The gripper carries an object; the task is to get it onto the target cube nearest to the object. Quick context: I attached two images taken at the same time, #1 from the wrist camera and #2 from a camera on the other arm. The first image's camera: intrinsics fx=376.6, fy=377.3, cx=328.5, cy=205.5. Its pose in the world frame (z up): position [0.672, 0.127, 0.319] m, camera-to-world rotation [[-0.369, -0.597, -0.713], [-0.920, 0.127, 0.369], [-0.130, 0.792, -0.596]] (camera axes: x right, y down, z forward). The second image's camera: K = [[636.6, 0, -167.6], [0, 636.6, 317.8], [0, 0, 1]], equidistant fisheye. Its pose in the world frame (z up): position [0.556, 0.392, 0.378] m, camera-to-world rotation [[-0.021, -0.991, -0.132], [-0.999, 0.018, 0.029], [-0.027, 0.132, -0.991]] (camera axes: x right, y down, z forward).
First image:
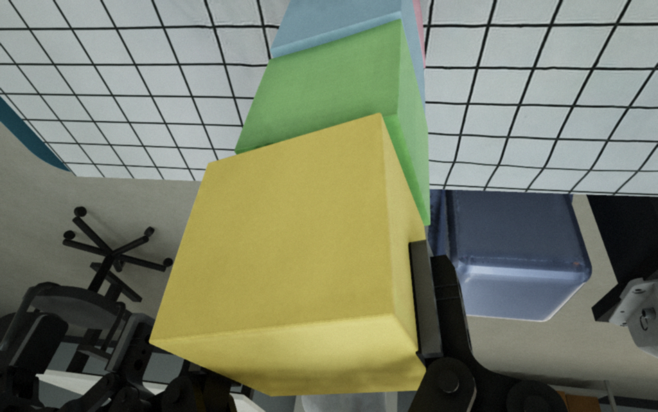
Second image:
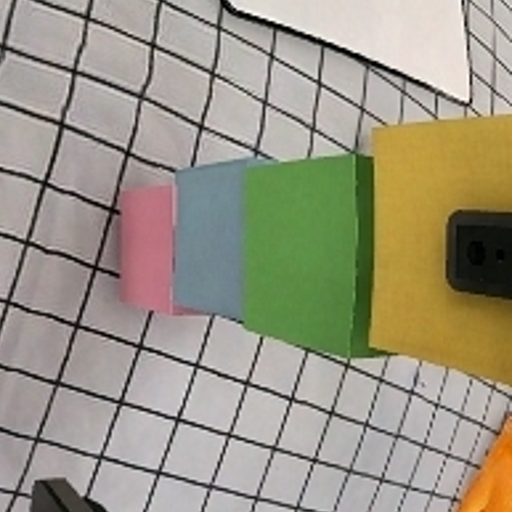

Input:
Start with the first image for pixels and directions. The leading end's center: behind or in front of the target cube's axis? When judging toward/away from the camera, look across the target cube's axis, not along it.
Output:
in front
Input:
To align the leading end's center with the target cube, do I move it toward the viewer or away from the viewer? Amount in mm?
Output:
away, 5.2 mm
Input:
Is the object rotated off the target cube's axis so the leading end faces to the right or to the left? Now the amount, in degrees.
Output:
left, 5°
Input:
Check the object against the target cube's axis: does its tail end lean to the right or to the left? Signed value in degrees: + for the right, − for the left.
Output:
5
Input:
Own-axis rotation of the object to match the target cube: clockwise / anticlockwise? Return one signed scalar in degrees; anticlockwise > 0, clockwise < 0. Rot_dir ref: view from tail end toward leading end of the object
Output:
-1
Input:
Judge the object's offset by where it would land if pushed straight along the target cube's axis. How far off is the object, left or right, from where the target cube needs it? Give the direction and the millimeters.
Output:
5.5 mm left
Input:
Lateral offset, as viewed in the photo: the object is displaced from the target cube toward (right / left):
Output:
Left
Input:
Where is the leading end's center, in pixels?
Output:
(324, 196)
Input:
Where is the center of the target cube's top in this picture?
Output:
(338, 192)
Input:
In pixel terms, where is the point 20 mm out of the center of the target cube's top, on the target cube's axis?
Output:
(332, 228)
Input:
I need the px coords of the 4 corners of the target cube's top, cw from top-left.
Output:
(230, 152), (397, 115), (432, 226), (300, 240)
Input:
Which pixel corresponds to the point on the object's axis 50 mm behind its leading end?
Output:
(317, 306)
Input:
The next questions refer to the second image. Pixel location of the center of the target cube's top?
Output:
(416, 259)
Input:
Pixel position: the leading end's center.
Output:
(427, 240)
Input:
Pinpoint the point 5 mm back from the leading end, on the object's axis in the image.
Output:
(438, 241)
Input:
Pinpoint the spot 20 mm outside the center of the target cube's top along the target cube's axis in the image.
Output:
(455, 263)
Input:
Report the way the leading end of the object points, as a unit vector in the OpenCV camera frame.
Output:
[-0.06, -0.15, 0.99]
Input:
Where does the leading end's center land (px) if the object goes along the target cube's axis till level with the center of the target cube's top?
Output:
(413, 239)
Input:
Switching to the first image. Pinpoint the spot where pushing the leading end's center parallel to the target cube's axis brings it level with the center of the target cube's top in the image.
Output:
(327, 182)
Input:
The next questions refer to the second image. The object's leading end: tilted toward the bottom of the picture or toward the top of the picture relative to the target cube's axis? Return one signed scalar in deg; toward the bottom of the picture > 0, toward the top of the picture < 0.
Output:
-1
